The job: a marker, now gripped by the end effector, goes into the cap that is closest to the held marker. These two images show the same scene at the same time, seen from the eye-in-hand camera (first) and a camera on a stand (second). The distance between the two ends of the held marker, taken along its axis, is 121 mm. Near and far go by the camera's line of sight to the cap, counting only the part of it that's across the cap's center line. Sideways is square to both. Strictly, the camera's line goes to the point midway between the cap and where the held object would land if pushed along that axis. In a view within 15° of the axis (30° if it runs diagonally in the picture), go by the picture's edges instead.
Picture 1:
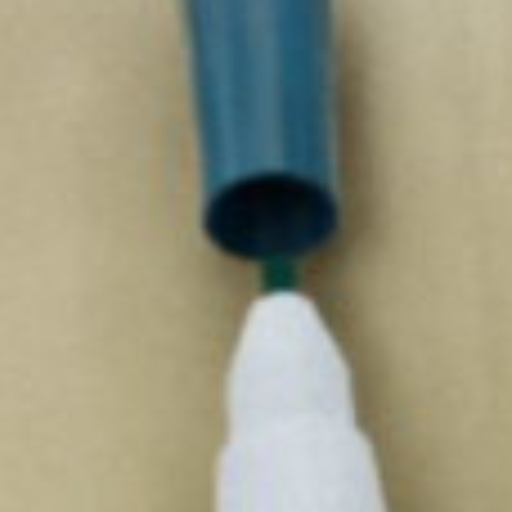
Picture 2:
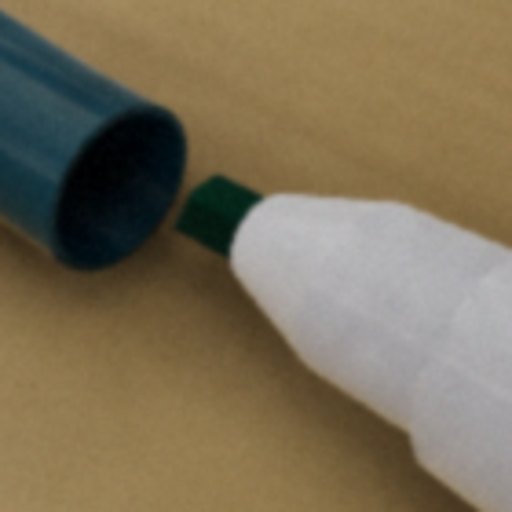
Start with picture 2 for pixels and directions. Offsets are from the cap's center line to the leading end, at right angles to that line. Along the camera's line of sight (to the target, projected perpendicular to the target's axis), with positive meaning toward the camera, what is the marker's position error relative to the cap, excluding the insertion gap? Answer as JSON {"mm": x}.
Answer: {"mm": 1}

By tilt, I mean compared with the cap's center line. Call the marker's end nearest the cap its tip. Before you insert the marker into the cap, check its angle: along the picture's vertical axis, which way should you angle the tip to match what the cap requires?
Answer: Up

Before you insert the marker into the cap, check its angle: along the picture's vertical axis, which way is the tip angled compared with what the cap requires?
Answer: Down

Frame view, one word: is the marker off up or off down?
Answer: up

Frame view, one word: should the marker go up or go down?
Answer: down
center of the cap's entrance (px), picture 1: (270, 218)
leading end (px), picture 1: (277, 256)
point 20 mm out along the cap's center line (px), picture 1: (283, 388)
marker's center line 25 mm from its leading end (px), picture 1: (295, 468)
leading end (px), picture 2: (182, 203)
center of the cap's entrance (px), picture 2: (120, 190)
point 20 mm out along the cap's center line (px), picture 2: (334, 324)
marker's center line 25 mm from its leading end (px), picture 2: (500, 374)
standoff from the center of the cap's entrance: 6 mm
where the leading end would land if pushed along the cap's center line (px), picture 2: (121, 166)
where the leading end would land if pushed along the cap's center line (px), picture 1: (273, 204)
